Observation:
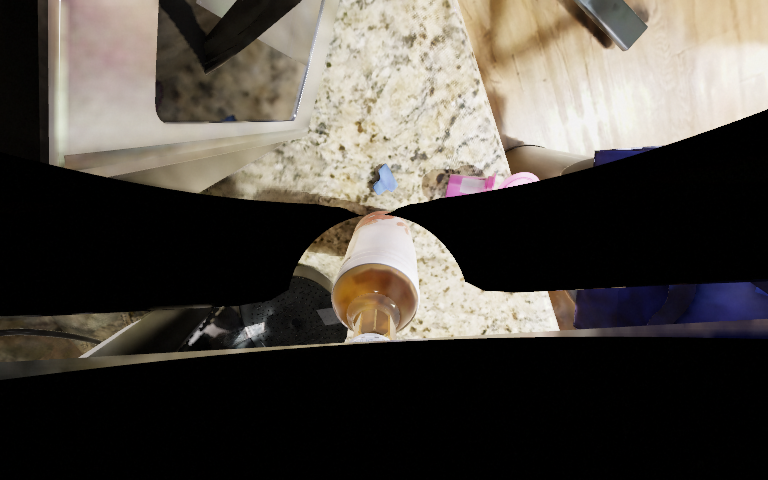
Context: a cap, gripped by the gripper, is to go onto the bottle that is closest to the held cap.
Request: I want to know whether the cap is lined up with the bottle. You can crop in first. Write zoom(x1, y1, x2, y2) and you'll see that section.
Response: zoom(320, 270, 450, 400)
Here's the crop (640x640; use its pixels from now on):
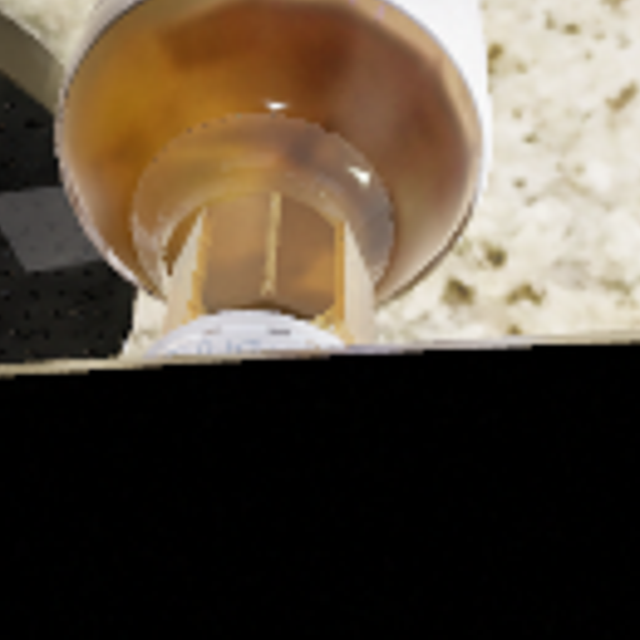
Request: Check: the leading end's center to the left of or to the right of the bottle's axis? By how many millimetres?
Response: 0.5 mm left
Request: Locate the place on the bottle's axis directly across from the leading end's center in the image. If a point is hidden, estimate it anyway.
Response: x=254, y=470
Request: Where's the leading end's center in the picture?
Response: x=253, y=436
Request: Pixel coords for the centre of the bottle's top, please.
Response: x=263, y=381
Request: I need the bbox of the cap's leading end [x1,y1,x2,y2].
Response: [114, 309, 393, 557]
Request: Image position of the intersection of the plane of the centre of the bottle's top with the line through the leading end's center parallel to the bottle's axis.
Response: x=262, y=349
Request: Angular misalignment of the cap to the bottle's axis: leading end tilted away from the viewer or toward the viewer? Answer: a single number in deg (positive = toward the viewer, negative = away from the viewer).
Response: -4
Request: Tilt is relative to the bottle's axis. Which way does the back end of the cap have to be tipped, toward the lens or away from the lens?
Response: Away from the lens
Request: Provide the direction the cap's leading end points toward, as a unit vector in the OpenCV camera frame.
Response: [0.03, -0.26, 0.97]
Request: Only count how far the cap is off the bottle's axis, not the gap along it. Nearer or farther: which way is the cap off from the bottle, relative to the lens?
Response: Nearer
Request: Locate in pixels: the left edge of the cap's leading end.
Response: x=112, y=421
